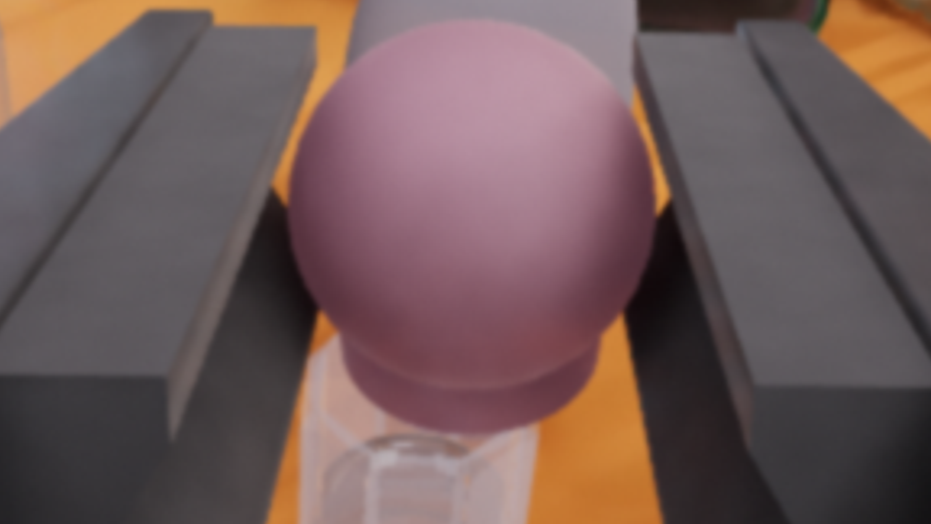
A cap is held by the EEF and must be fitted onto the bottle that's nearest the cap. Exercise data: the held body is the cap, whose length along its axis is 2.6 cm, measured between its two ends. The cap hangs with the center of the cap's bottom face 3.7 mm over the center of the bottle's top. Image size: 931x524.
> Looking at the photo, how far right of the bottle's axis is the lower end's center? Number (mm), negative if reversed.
3.3
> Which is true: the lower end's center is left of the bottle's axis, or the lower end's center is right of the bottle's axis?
right
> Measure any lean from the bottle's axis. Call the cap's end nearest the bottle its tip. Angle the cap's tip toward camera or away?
toward
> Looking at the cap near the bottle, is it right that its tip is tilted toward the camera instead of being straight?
No
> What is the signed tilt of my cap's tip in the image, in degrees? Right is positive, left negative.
4°
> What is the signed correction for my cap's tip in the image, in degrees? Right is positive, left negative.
-4°
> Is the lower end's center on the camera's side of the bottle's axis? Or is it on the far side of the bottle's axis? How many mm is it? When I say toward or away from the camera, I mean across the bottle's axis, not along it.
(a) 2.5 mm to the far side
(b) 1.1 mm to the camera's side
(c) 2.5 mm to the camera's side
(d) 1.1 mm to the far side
d
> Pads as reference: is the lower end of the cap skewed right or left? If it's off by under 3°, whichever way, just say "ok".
ok
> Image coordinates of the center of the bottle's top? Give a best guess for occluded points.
(422, 384)
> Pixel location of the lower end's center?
(470, 341)
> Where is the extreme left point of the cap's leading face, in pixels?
(341, 336)
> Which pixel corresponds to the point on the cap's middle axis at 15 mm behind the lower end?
(472, 181)
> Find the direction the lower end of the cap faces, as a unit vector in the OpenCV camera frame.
[-0.03, 0.78, 0.63]
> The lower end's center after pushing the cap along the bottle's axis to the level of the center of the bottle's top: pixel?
(467, 377)
